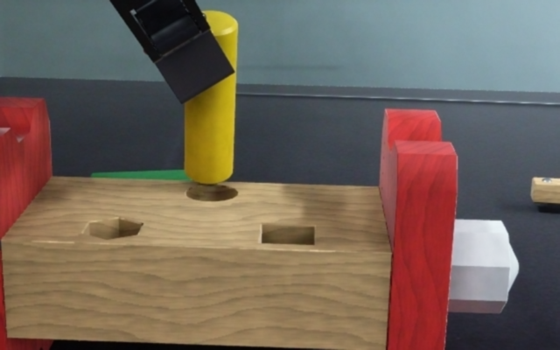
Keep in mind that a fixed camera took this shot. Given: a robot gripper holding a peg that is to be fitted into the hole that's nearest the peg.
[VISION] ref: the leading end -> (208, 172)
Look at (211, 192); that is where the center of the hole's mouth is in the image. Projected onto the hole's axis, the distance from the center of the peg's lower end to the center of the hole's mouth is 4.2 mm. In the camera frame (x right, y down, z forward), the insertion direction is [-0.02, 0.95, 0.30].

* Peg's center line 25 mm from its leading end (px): (209, 105)
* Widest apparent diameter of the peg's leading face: 48 px
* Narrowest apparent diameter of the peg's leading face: 27 px
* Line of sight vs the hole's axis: 71°
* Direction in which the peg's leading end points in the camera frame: [-0.06, 0.82, 0.56]
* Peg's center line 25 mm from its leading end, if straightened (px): (208, 97)
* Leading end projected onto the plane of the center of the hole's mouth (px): (208, 184)
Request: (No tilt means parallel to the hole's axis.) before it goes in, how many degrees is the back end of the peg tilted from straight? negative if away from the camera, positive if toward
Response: +17°
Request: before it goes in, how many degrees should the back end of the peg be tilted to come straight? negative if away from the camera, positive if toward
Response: -17°
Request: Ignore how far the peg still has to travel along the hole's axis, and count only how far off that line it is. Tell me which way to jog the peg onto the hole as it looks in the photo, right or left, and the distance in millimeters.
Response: Right, 0.9 millimeters
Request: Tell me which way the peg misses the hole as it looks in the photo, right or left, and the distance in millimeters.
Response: Left, 0.9 millimeters
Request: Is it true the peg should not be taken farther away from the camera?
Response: Yes
